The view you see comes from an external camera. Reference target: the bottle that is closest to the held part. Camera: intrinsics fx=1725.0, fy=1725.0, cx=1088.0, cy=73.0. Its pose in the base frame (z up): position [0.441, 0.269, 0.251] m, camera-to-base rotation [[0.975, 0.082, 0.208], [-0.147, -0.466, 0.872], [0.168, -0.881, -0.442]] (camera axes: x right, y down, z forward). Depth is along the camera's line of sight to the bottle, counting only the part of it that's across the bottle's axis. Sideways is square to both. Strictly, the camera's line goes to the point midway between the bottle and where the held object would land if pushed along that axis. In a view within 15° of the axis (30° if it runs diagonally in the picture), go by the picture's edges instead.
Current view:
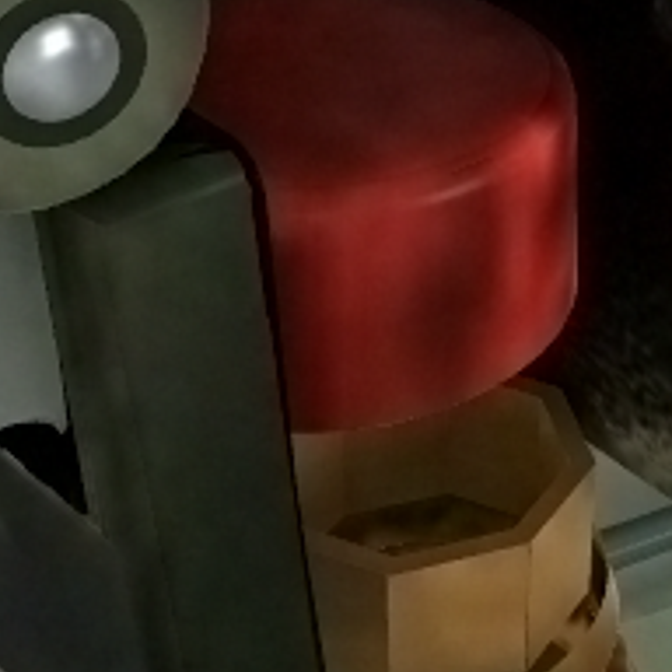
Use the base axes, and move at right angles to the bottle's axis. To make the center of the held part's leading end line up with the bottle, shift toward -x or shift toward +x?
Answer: +x

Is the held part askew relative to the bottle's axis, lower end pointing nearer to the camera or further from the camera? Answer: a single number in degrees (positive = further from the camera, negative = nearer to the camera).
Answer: 1

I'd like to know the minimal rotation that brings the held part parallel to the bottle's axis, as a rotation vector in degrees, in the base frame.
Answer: [-1, 2, 0]

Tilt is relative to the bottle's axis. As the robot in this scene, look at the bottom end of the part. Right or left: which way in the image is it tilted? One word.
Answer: right

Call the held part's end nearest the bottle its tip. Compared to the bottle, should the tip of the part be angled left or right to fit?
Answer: Left.

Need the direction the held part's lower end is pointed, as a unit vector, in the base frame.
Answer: [0.04, 0.02, -1.00]

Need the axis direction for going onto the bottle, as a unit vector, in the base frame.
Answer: [0.00, 0.00, -1.00]
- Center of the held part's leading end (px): (346, 290)
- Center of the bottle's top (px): (422, 457)
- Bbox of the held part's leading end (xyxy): [93, 173, 576, 436]
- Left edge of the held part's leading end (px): (90, 312)
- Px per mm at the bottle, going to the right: 18.2
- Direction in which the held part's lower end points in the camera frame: [-0.14, 0.87, 0.47]
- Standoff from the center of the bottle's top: 12.3 mm
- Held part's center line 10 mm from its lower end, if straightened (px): (341, 133)
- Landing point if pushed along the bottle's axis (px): (350, 463)
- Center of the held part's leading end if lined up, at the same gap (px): (421, 285)
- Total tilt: 2°
